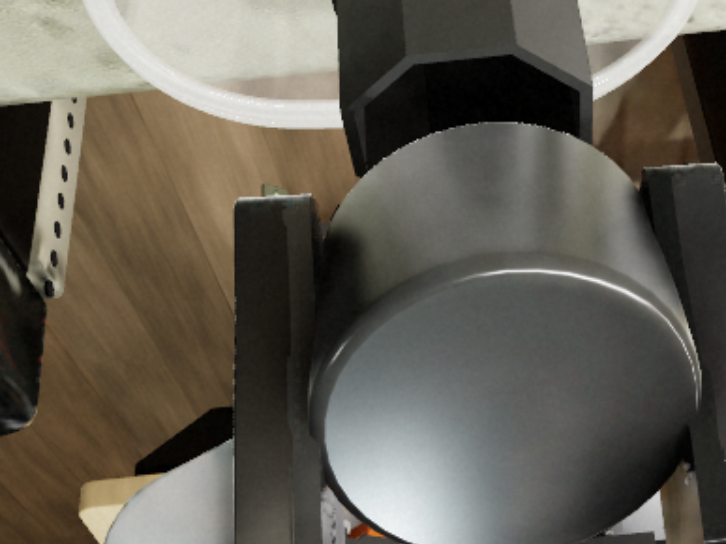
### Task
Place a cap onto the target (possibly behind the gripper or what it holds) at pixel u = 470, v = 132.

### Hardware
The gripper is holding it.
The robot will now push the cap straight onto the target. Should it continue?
Not yet. Swing the cap's back end 25° further from the camera, pivoting on its leading end. Then guide it straight on.
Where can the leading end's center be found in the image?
[489, 269]
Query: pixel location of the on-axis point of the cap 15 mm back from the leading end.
[500, 358]
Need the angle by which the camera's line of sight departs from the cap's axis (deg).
33°
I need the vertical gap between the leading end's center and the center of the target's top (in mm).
17.9 mm
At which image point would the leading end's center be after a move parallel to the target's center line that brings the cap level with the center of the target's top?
[474, 132]
